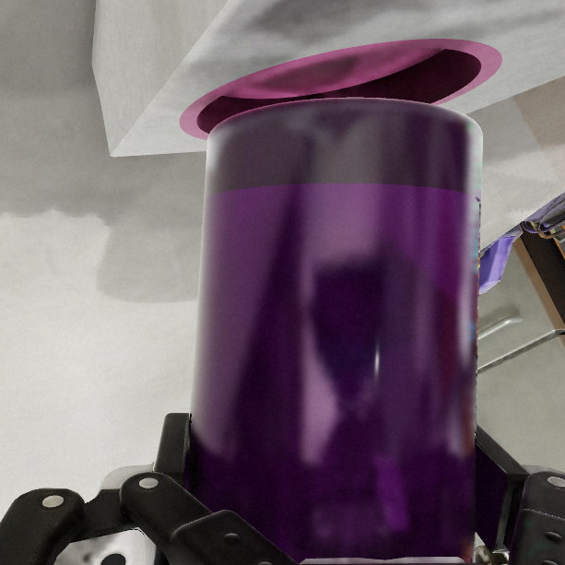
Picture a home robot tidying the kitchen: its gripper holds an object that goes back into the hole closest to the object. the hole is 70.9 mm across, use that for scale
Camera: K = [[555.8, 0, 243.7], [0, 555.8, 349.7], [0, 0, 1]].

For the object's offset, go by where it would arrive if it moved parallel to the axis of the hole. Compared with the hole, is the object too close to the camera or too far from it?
Too close

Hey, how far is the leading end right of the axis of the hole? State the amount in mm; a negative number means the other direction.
1.0

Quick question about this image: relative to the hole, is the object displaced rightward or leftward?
It's displaced rightward.

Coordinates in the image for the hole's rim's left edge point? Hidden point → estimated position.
(201, 129)

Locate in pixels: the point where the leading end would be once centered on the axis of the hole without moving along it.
(336, 140)

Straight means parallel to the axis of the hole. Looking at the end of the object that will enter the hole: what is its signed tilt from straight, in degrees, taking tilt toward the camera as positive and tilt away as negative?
-4°

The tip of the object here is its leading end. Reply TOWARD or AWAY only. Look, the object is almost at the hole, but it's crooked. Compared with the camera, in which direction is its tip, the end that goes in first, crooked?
AWAY

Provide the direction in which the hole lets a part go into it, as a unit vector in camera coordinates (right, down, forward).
[-0.14, -0.98, -0.16]

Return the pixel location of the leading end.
(340, 137)

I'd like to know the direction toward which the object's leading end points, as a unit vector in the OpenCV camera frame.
[0.03, -0.99, -0.13]

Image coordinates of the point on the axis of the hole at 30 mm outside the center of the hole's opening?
(345, 221)

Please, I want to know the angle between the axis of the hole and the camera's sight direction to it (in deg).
77°

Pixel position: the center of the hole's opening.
(332, 103)

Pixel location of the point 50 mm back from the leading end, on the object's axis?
(331, 333)

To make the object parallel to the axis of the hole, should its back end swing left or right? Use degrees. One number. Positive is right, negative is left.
9

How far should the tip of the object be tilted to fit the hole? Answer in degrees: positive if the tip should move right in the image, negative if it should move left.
-9°

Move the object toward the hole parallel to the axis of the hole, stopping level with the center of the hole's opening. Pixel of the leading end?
(336, 98)
